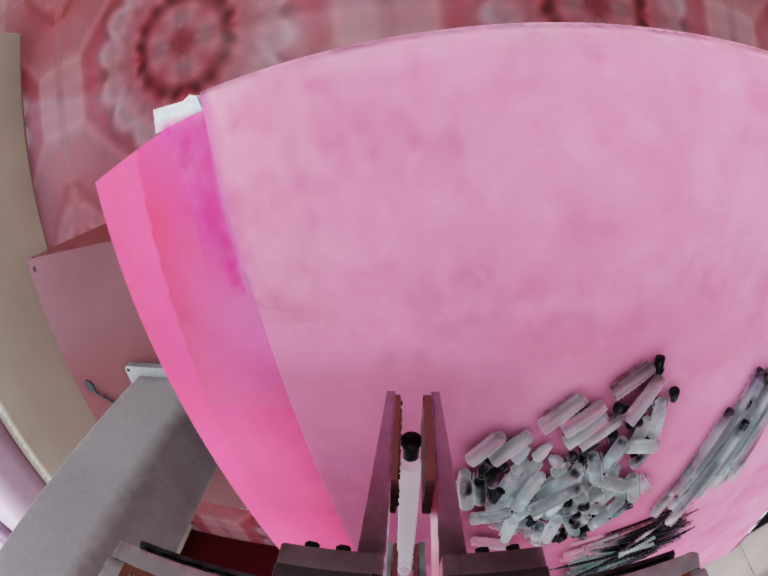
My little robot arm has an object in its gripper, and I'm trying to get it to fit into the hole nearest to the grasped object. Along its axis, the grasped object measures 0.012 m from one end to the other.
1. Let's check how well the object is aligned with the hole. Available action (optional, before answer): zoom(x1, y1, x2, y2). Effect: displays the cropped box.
zoom(380, 410, 480, 510)
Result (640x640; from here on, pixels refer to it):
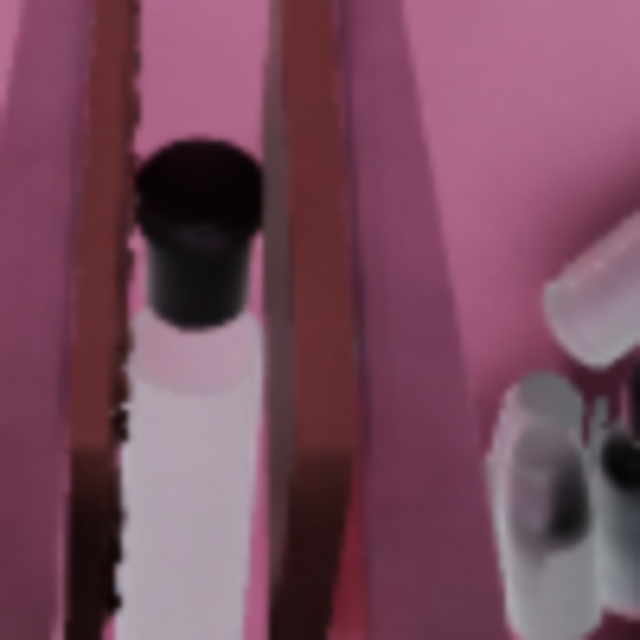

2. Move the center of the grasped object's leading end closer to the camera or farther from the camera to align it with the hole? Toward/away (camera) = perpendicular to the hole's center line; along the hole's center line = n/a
Closer
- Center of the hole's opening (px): x=194, y=344
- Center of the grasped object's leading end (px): x=197, y=291
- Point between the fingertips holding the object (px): x=206, y=19
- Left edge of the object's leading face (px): x=144, y=289
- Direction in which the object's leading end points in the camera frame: [0.03, 0.91, 0.42]
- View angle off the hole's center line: 41 deg
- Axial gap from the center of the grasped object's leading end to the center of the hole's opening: 2.7 mm
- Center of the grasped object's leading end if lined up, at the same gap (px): x=195, y=318
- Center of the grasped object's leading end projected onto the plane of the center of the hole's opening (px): x=196, y=317
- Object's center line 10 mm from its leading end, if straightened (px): x=201, y=189
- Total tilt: 3 deg
